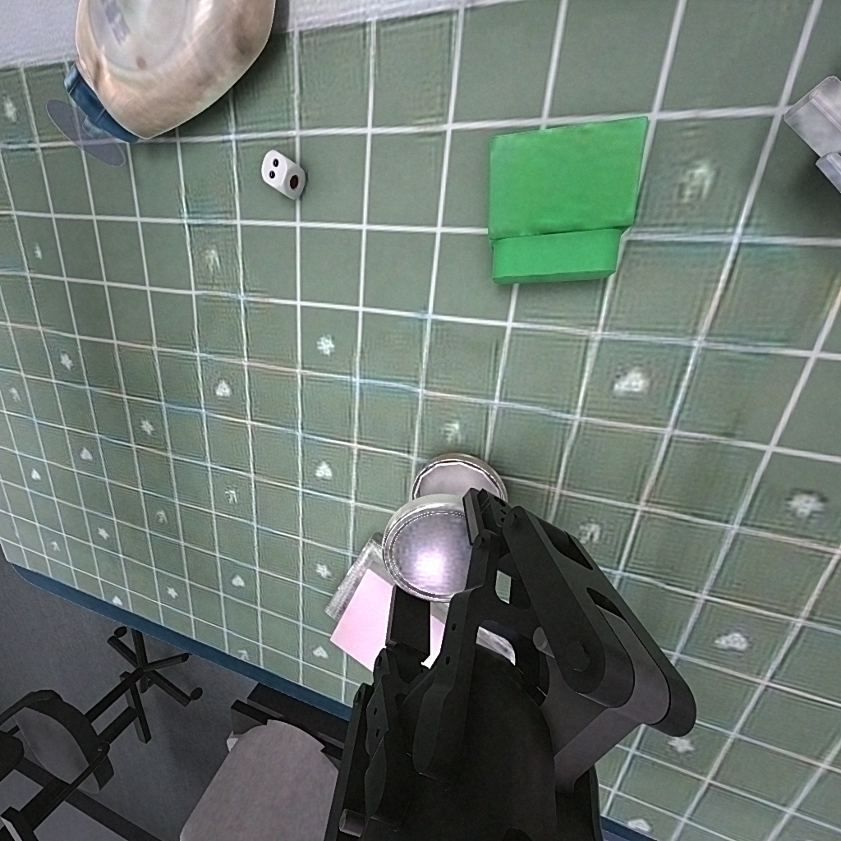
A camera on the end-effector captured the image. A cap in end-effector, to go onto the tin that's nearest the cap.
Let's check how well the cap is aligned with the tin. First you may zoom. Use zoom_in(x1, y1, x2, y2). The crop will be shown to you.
zoom_in(360, 420, 590, 650)
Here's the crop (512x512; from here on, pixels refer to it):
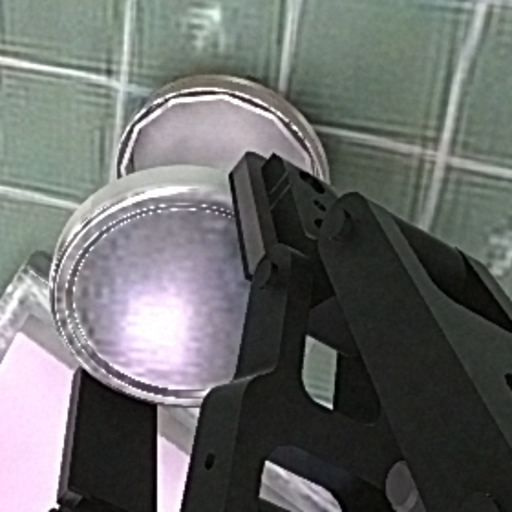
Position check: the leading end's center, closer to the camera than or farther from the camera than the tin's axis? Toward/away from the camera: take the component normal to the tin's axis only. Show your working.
Leading end at (184, 279), tin at (215, 187)
Gap along the axis ≈ 39.5 mm
Pushed straight on, it lands at (213, 199)
Its miss has a component of 11.6 px farther from the camera
Scale that way ≈ 2.88 px/mm
Offset = 11.6 / 2.88 = 4.0 mm
So: Farther
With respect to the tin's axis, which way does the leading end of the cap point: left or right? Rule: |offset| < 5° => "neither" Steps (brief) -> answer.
Leading end at (184, 279)
10 mm back along its center line: (185, 308)
If it were straight, that would be at (175, 305)
The difference has a component of 10.2 px right
At about 4.3 px/mm, that's 10.2 / 4.3 = 2.4 mm
Its tail end leans asin(2.4 / 10) = 14° that way, so its leading end points left
So: Left
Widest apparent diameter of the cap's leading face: 266 px
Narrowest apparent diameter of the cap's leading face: 216 px
